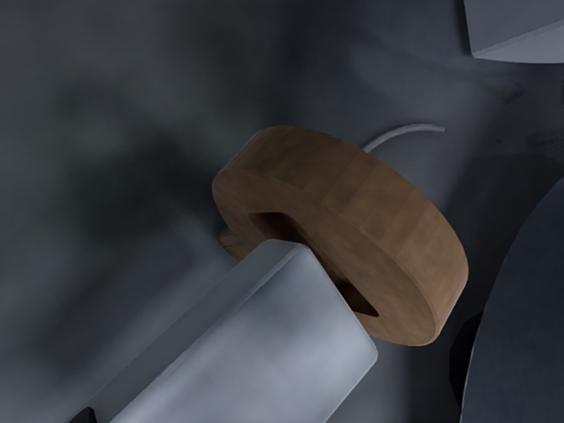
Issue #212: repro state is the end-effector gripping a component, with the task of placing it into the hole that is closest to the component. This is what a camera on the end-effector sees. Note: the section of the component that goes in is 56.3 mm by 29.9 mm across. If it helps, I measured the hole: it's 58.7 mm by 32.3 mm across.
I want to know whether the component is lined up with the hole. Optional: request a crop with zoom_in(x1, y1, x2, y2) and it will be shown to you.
zoom_in(140, 83, 480, 423)
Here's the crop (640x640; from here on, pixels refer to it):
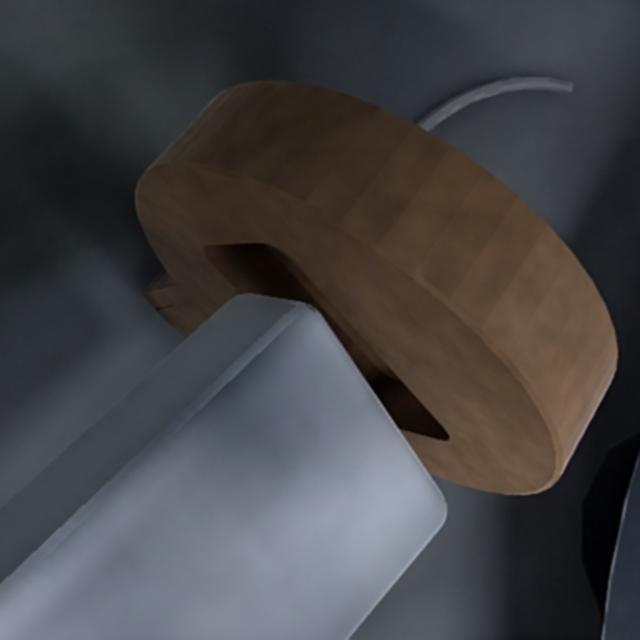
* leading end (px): [350, 394]
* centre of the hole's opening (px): [324, 343]
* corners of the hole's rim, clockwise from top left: [194, 244], [277, 242], [460, 446], [359, 418]
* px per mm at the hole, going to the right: 5.0
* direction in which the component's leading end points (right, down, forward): [0.70, -0.62, 0.36]
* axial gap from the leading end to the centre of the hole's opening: 5 mm
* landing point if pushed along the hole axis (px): [364, 373]
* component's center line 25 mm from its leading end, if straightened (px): [277, 501]
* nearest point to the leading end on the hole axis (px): [309, 364]

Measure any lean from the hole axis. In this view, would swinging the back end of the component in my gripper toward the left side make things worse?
Yes

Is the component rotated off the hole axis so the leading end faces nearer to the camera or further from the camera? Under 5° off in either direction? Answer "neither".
neither

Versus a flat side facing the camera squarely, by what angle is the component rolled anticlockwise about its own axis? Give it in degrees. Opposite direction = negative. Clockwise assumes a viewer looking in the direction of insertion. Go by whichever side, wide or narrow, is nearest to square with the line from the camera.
-32

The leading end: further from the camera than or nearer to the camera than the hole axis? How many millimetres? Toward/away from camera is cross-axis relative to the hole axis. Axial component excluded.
0 mm

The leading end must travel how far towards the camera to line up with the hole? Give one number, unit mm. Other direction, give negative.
0
